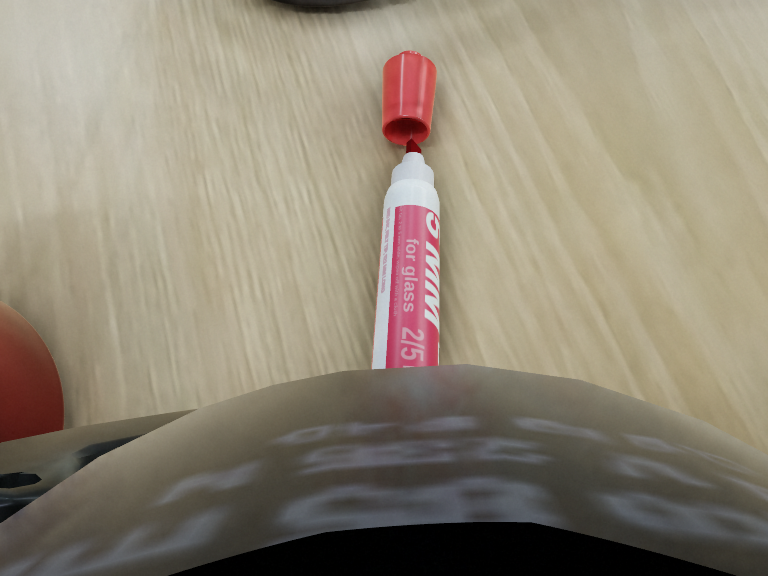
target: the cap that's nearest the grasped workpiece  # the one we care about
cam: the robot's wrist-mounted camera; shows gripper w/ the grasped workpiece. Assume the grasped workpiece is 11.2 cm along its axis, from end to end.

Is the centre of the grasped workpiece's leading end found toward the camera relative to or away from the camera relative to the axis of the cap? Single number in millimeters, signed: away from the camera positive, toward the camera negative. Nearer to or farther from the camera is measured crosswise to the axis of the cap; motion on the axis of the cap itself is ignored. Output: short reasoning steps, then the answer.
Leading end at (412, 142), cap at (405, 131)
Gap along the axis ≈ 1.8 mm
Pushed straight in, it lands at (412, 137)
Its miss has a component of 5.6 px away from the camera
Scale that way ≈ 1.99 px/mm
Offset = 5.6 / 1.99 = 2.8 mm
Answer: +2.8

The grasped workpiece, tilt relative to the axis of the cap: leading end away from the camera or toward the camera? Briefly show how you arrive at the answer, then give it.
If it were straight, the grasped workpiece would be seen about 53° from end-on
It's seen about 47° from end-on
Its rear end leans 53 - 47 = 6° toward the camera, so its leading end points away from the camera
Answer: away

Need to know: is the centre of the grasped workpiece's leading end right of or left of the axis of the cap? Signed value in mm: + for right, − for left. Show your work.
Leading end at (412, 142), cap at (405, 131)
Gap along the axis ≈ 1.8 mm
Pushed straight in, it lands at (412, 137)
Its miss has a component of 6.8 px right
Scale that way ≈ 3.2 px/mm
Offset = 6.8 / 3.2 = 2.1 mm
Answer: +2.1

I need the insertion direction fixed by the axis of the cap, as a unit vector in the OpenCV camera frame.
[0.06, -0.91, 0.42]

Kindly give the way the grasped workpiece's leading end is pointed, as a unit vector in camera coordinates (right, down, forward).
[0.05, -0.86, 0.51]

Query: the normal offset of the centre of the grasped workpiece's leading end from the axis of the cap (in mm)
3.5
